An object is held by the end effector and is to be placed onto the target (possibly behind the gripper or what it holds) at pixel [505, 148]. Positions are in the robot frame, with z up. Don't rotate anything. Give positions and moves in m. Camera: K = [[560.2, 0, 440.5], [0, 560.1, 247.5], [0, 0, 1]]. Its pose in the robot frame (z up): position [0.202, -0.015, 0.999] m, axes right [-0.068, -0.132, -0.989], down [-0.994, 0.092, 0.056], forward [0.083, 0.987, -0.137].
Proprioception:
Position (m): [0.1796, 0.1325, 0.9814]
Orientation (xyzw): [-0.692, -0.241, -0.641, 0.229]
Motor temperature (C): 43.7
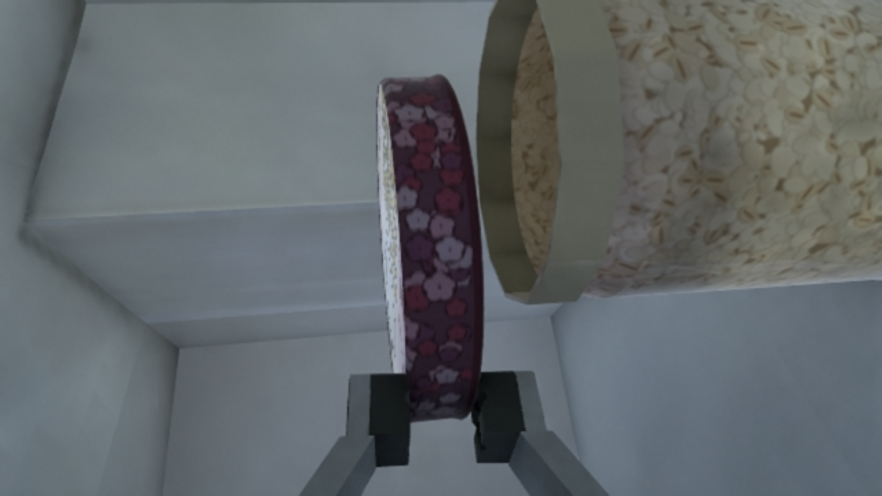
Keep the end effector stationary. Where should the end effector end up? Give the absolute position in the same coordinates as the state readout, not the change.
[0.1796, 0.1325, 0.9814]
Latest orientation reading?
[-0.692, -0.241, -0.641, 0.229]
